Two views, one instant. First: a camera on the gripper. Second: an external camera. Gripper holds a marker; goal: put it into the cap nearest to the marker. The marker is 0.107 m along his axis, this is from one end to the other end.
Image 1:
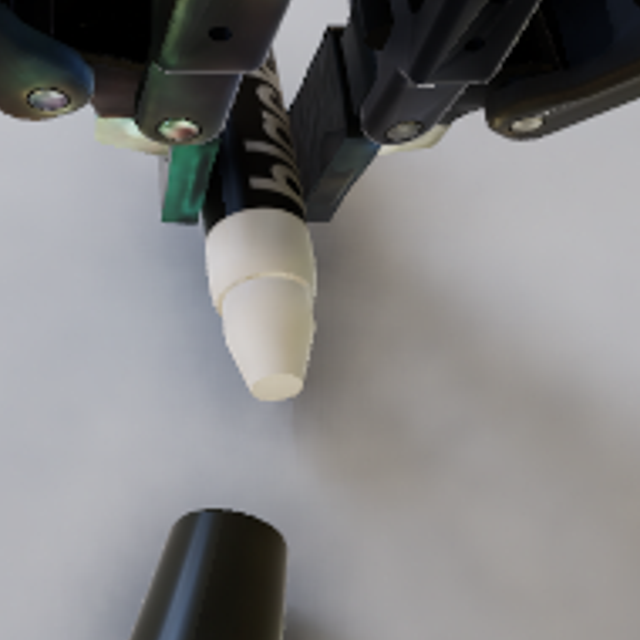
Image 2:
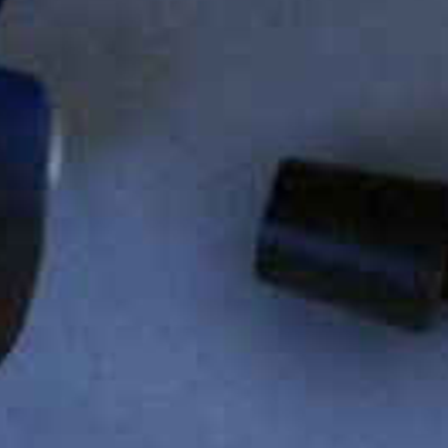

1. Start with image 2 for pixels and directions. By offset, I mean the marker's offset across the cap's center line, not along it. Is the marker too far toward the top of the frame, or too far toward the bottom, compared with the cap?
Too far toward the top

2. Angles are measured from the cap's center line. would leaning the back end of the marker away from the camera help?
yes

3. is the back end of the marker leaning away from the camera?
no

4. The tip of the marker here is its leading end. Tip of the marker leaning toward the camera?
No

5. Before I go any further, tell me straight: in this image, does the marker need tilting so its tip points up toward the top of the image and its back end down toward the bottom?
No

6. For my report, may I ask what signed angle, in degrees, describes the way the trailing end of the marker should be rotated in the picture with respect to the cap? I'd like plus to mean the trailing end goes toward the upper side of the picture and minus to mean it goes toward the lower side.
+8°

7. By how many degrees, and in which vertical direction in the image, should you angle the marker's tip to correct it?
8° down
